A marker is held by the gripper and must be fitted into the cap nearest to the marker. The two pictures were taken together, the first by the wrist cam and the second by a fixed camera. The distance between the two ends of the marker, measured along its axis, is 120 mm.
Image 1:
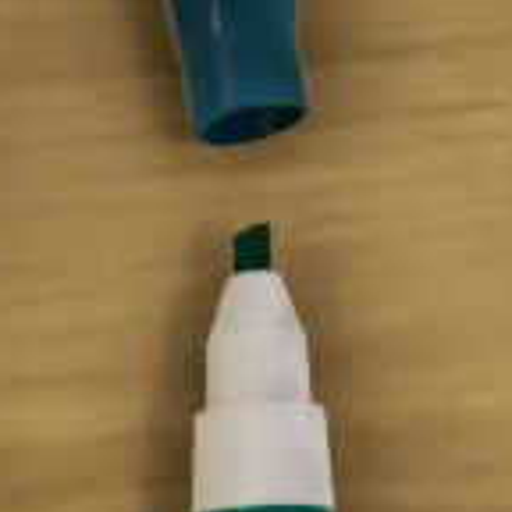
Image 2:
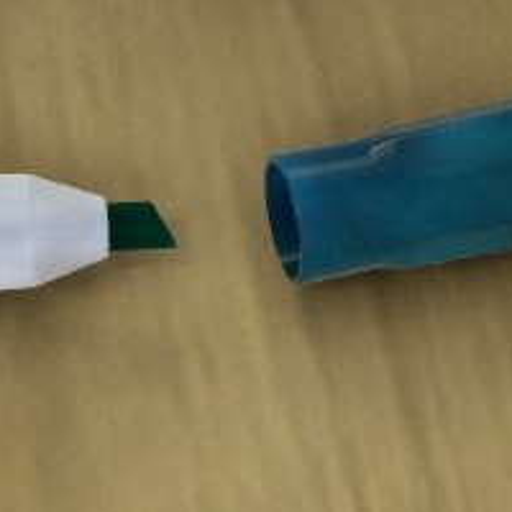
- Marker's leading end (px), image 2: (175, 231)
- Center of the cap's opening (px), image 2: (282, 220)
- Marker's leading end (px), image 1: (254, 220)
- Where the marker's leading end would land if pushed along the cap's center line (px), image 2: (278, 210)
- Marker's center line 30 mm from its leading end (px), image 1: (263, 459)
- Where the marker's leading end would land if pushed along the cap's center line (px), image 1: (238, 128)
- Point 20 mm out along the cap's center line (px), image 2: (104, 256)
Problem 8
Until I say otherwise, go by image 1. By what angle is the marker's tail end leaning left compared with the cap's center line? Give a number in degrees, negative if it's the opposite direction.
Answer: 7
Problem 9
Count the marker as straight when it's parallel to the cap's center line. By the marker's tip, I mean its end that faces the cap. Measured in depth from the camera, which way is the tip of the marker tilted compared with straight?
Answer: Away from the camera
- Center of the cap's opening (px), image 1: (251, 124)
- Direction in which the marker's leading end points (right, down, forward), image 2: [0.98, -0.06, 0.20]
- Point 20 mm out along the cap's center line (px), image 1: (278, 283)
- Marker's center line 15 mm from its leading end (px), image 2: (36, 238)
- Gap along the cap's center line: 11.7 mm
